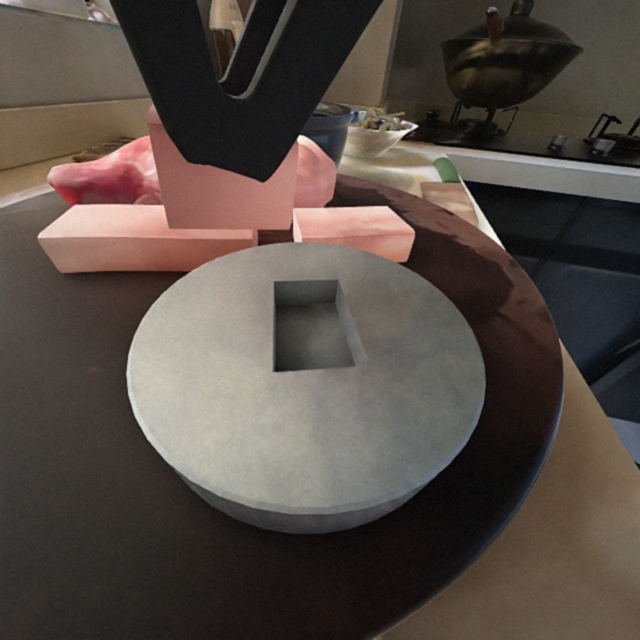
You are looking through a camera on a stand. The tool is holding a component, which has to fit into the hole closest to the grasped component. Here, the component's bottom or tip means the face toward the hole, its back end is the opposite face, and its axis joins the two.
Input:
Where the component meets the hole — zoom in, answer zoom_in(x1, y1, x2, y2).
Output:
zoom_in(70, 70, 430, 430)
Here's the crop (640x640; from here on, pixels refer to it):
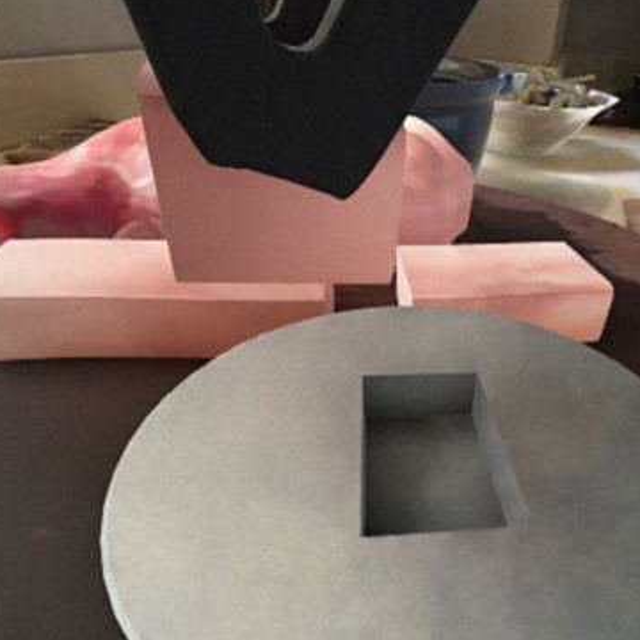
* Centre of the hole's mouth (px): [432, 439]
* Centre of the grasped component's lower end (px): [273, 233]
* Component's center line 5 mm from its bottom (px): [271, 197]
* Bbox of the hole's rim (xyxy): [357, 372, 532, 538]
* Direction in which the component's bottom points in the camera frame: [-0.17, 0.74, 0.65]
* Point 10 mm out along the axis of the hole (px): [435, 393]
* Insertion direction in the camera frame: [-0.06, 0.73, 0.68]
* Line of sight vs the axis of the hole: 47 deg
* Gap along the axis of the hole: 29.7 mm
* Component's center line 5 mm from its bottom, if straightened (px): [266, 197]
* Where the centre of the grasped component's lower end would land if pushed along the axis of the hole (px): [302, 393]
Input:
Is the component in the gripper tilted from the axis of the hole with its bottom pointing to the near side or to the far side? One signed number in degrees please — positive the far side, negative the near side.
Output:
0
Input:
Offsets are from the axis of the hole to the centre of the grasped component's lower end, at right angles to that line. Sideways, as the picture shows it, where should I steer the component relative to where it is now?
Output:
Further right
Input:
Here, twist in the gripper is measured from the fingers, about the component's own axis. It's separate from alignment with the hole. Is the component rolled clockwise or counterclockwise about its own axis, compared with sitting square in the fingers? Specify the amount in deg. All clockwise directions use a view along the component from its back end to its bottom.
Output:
Counterclockwise, 1 deg
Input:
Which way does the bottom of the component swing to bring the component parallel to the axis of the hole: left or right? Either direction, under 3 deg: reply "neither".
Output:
Right
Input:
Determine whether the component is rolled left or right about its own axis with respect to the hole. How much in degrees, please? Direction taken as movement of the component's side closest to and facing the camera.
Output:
Right, 13 deg
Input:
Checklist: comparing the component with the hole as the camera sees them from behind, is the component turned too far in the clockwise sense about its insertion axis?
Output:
No
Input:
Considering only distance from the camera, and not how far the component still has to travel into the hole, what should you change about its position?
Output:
Move it closer to the camera
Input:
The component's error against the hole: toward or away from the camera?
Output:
Away
